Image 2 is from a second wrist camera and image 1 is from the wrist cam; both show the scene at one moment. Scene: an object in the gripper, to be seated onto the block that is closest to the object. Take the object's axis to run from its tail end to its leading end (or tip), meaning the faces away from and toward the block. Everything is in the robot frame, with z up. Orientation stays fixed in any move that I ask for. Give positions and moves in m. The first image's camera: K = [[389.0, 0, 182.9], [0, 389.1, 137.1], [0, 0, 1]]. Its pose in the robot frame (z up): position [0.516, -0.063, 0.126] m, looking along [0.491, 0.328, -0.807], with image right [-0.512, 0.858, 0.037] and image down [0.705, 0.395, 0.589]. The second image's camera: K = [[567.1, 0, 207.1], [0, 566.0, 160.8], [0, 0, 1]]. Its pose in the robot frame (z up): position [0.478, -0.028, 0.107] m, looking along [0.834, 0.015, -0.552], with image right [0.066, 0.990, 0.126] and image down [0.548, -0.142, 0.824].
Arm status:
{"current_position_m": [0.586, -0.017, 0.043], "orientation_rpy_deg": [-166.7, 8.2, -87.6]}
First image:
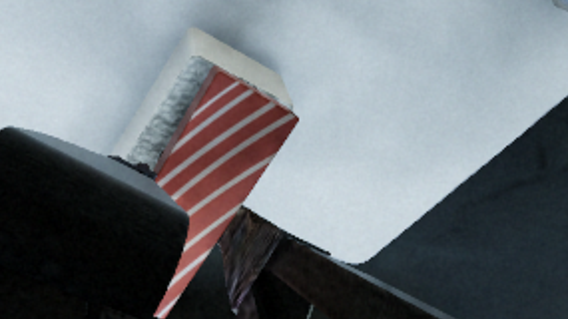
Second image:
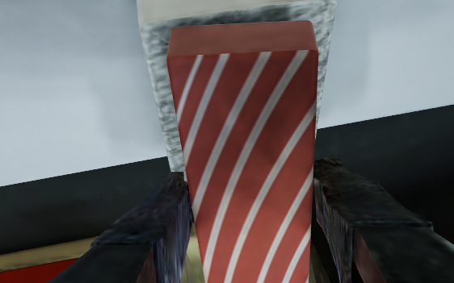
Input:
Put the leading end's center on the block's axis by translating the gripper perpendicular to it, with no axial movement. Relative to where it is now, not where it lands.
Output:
[0.000, 0.000, 0.000]
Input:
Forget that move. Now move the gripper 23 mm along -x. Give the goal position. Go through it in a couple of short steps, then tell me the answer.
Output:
Now at [0.586, -0.017, 0.043]
Move by [-0.023, 0.000, 0.000]
x: 0.586 - 0.023 = 0.563
y: -0.017 + 0.000 = -0.017
z: 0.043 + 0.000 = 0.043
Answer: [0.563, -0.017, 0.043]
